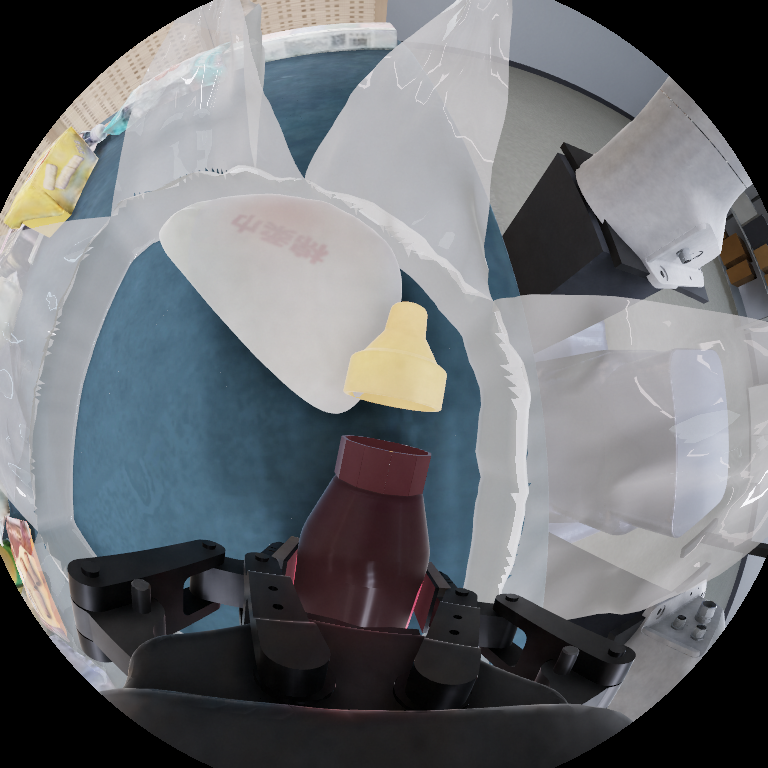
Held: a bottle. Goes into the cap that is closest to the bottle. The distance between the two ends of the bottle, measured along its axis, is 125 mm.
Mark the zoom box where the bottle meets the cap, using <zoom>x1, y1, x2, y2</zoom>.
<zoom>110, 300, 530, 720</zoom>
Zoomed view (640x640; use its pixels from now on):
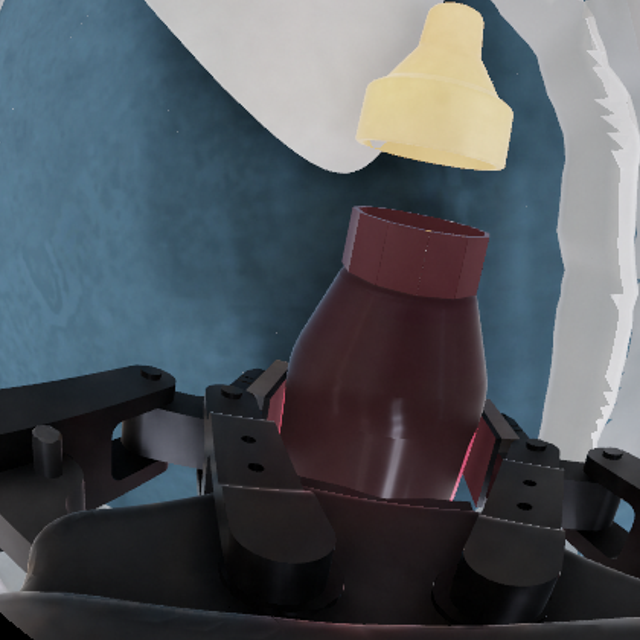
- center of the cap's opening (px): (429, 156)
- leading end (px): (422, 220)
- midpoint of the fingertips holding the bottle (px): (377, 414)
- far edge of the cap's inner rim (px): (428, 162)
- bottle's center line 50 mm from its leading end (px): (385, 386)
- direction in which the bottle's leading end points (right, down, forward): [0.21, -0.97, 0.10]
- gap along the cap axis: 18.0 mm
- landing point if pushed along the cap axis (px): (435, 154)

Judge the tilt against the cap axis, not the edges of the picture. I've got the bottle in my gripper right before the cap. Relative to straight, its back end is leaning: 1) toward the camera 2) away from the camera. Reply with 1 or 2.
2

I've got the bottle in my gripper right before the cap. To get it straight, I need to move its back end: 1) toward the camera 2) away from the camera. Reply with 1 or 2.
1

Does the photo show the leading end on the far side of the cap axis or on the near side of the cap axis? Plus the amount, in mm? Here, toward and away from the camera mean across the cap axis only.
Can't tell exactly from this view: somewhere between 11.0 mm to the near side and 8.0 mm to the far side. A closer look or another angle would help.
